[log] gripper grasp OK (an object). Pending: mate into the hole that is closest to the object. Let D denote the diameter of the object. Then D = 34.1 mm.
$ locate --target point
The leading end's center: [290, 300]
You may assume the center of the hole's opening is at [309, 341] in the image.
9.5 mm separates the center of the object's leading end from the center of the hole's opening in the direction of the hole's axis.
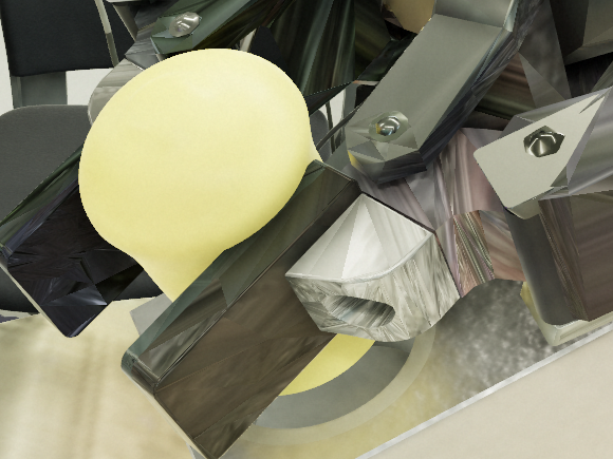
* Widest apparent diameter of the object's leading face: 216 px
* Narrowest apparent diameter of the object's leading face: 171 px
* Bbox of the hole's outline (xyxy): [209, 263, 416, 428]
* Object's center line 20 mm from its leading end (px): [243, 230]
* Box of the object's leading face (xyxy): [191, 212, 395, 397]
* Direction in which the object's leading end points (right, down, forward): [0.42, 0.53, 0.74]
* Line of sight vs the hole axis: 46 degrees
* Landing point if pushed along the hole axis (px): [308, 339]

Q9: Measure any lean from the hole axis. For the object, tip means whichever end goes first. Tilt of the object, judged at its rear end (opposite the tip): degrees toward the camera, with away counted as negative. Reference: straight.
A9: 11°

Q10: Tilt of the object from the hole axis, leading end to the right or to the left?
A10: Right

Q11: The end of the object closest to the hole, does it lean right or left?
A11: It leans right.
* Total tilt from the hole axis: 12 degrees
